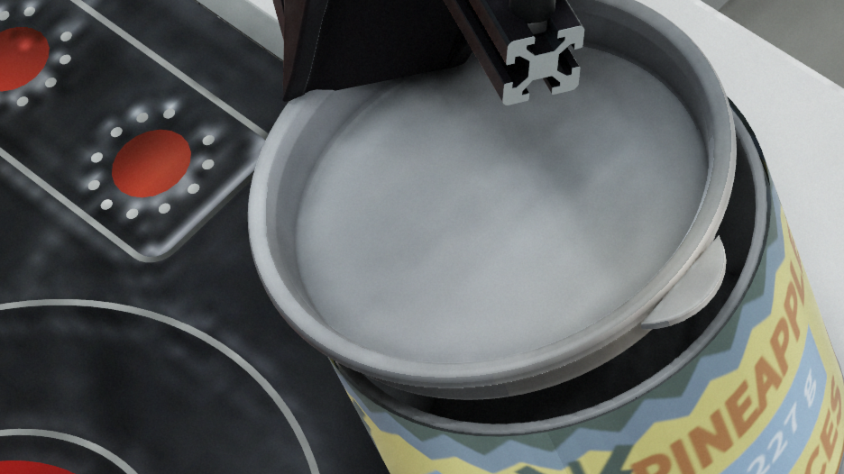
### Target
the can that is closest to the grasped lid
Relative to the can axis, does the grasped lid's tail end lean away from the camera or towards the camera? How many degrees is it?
Away, 1°

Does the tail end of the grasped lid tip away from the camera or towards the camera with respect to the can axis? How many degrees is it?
Away, 1°

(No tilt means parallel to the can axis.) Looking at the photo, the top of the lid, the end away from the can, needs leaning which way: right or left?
left

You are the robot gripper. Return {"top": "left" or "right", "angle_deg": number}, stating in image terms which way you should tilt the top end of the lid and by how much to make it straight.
{"top": "left", "angle_deg": 2}

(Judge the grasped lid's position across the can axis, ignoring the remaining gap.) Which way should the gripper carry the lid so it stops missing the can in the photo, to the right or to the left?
It should carry it to the right.

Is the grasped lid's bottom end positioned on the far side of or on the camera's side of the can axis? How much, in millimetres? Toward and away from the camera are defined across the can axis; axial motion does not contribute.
Far side, 2.3 mm

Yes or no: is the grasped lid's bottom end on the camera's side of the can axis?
No

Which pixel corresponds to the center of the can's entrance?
(534, 232)

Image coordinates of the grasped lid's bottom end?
(504, 216)

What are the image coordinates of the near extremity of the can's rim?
(609, 399)

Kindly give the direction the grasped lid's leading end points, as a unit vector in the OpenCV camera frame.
[0.26, 0.60, 0.76]

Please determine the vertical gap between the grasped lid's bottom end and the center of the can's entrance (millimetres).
2.6 mm

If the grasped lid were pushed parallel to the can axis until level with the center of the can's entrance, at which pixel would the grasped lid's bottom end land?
(510, 228)
